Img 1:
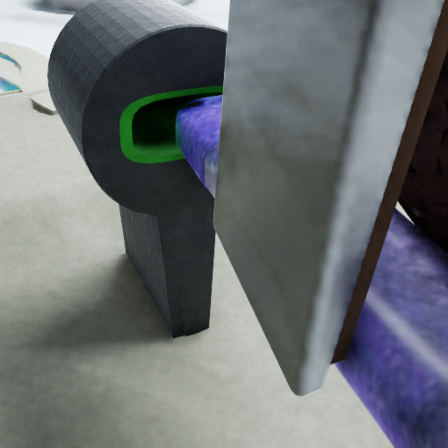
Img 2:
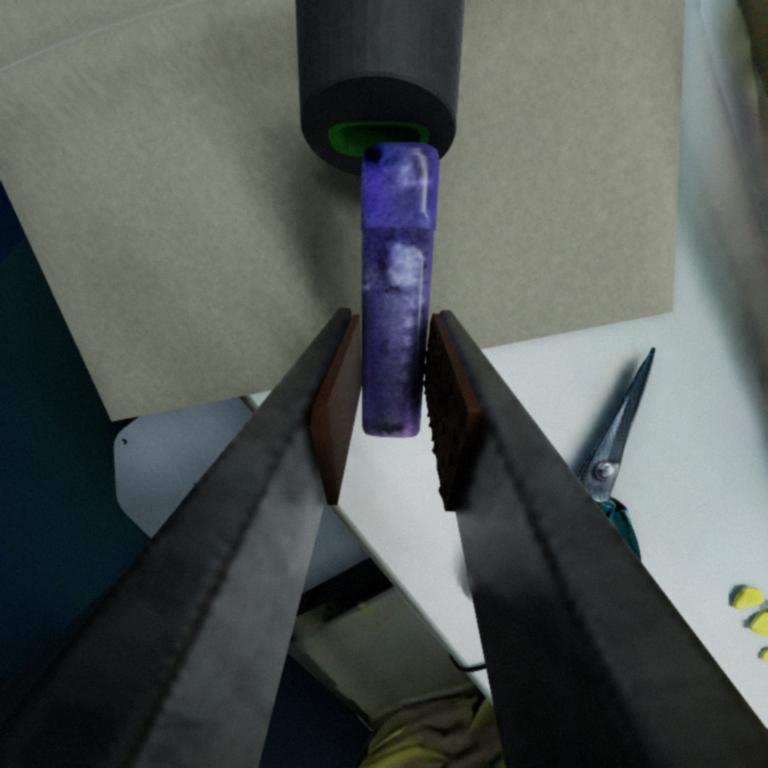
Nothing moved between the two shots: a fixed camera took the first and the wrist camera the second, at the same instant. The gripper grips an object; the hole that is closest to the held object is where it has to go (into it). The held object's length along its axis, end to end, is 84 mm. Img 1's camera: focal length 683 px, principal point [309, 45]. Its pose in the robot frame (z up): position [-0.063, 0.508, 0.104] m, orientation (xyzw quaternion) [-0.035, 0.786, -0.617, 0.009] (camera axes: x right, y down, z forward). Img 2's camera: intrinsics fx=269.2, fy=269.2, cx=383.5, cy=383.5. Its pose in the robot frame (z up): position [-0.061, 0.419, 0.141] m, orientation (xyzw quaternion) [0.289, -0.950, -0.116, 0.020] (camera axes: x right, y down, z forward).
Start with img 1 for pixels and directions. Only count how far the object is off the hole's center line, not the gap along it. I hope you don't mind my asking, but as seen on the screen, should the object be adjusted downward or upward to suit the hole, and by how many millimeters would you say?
Downward, 1.5 mm
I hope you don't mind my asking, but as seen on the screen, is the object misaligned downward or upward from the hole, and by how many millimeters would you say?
Upward, 1.5 mm
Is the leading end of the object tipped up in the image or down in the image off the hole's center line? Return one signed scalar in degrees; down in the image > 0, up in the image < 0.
-5
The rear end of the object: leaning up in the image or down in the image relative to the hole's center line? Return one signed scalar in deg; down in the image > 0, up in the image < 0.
5
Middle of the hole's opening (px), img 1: [187, 124]
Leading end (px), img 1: [220, 116]
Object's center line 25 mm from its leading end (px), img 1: [274, 175]
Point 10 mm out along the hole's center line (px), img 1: [204, 141]
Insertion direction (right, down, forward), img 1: [-0.48, -0.22, 0.85]
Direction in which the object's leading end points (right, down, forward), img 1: [-0.47, -0.31, 0.83]
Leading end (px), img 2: [400, 150]
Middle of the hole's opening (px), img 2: [378, 140]
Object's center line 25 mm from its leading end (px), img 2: [397, 254]
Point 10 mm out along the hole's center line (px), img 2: [378, 183]
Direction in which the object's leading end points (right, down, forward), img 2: [0.02, -0.95, -0.32]
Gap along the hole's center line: 3.1 mm
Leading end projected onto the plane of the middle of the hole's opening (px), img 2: [401, 136]
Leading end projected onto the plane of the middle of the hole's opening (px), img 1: [215, 111]
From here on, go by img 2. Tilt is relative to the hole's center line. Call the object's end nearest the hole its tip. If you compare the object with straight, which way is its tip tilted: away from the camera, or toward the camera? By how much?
Toward the camera, 5 degrees
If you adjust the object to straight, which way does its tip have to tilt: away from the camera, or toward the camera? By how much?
Away from the camera, 5 degrees
